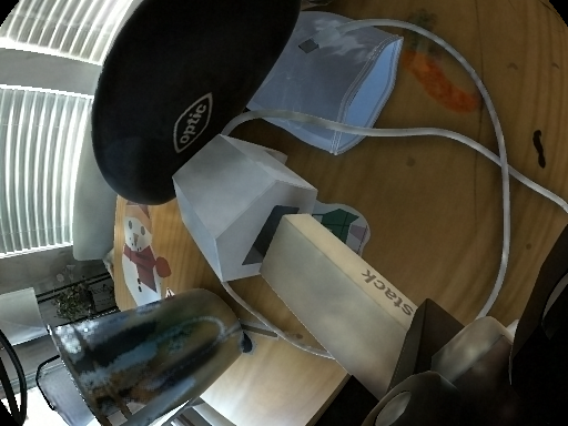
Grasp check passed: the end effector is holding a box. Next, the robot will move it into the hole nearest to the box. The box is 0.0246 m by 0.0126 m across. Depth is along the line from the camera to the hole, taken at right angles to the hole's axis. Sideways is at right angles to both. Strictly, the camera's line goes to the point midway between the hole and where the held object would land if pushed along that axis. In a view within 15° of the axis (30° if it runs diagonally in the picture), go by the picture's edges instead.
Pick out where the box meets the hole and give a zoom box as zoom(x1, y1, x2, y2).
zoom(190, 130, 450, 390)
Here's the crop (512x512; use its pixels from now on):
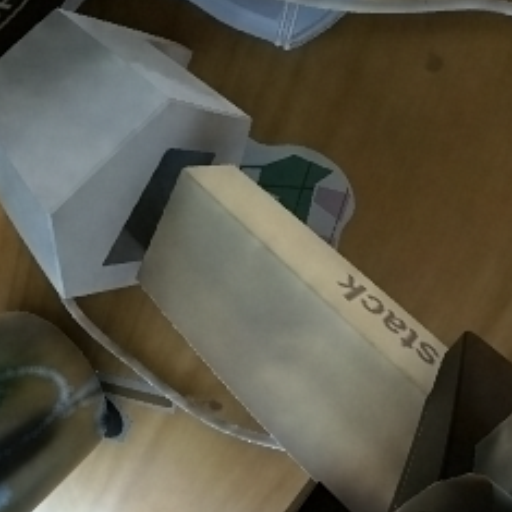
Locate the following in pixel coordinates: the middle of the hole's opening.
(159, 210)
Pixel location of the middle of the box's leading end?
(182, 222)
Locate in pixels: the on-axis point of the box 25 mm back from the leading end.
(280, 321)
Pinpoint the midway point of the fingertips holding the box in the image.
(435, 450)
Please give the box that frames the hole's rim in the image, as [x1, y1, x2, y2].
[100, 147, 217, 266]
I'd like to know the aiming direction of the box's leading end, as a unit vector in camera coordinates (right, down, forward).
[-0.60, -0.54, 0.59]
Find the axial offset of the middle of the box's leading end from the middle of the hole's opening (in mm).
5
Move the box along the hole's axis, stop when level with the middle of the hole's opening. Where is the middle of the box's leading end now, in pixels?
(165, 205)
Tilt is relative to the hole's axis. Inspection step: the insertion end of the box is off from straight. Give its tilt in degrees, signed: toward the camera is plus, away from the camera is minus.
-5°
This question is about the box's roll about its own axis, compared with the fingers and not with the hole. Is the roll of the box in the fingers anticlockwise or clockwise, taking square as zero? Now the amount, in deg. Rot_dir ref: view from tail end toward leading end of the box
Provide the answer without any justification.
7° anticlockwise
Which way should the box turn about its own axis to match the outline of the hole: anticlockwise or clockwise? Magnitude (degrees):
8° clockwise
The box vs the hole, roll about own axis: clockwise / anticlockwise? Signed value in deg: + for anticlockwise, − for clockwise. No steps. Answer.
8
